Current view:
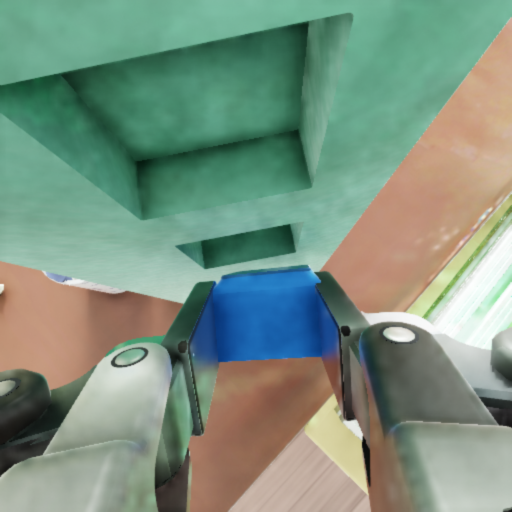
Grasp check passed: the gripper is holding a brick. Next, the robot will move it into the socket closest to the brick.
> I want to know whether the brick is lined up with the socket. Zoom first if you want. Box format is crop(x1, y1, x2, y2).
crop(100, 90, 390, 380)
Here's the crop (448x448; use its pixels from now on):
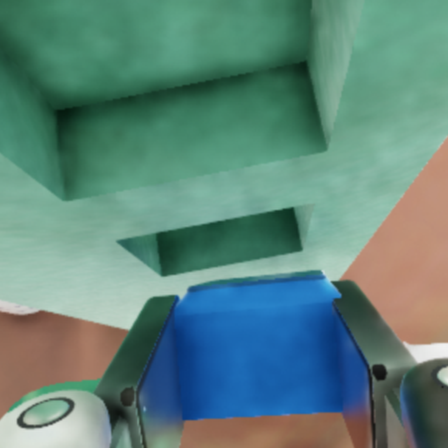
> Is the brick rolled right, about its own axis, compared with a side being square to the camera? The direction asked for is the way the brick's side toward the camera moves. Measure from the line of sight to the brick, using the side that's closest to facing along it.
no
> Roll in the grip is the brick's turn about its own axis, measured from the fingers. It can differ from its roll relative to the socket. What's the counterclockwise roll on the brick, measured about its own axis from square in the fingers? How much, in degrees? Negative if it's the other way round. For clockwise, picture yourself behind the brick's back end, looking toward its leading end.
6
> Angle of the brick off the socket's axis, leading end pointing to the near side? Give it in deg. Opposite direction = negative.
13
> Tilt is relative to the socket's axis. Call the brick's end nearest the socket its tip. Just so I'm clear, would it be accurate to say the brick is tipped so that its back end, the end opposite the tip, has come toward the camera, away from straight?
No
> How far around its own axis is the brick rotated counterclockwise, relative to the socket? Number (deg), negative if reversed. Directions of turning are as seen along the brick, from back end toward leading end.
6
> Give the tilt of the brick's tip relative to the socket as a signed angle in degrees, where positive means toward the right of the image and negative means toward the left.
+4°
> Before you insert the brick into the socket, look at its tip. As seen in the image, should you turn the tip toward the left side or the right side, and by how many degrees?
The left side, 4 degrees
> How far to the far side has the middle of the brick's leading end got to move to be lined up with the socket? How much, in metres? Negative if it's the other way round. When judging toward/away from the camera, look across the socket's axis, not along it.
0.0020
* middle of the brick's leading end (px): (260, 277)
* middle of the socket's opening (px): (224, 246)
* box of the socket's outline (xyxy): [114, 202, 314, 277]
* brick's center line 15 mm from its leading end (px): (268, 348)
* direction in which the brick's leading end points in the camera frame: [-0.10, -0.99, 0.01]
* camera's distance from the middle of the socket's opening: 10.2 cm
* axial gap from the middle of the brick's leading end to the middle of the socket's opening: 0.0085 m
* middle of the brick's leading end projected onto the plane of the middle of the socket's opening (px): (253, 239)
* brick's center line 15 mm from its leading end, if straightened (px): (274, 349)
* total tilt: 13°
